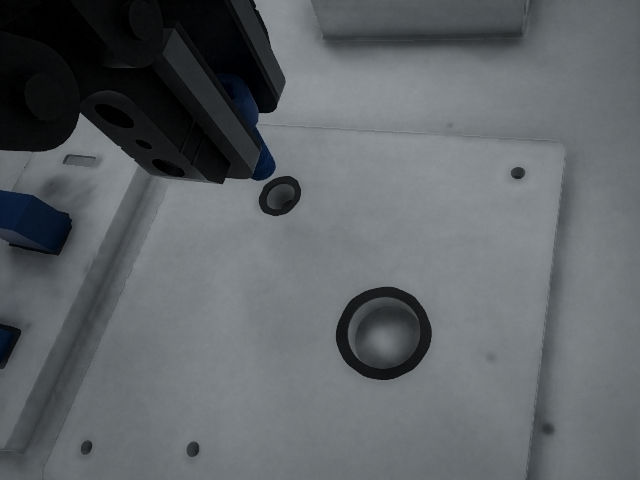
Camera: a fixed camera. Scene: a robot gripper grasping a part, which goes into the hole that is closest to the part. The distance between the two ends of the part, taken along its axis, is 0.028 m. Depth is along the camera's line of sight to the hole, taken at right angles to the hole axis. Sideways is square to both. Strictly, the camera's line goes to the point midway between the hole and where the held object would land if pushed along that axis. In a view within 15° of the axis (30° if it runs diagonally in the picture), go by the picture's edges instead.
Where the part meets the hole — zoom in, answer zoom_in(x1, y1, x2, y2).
zoom_in(210, 130, 310, 230)
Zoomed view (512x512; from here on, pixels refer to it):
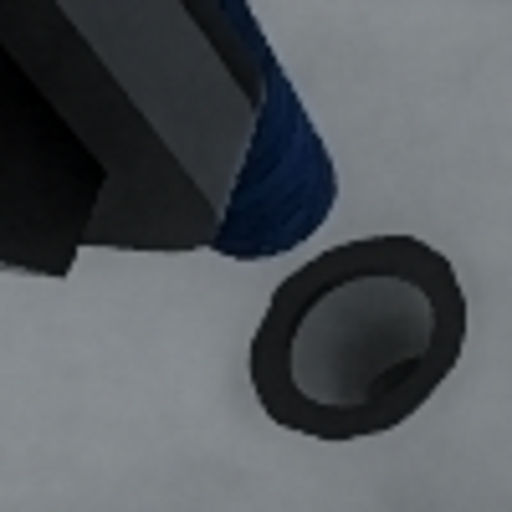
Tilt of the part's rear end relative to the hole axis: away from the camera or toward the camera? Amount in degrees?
toward, 4°
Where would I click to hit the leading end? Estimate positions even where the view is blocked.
[258, 194]
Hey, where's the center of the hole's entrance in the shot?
[357, 336]
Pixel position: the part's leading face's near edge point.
[297, 249]
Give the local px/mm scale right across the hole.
18.1
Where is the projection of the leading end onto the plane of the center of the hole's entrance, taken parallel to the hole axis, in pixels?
[357, 330]
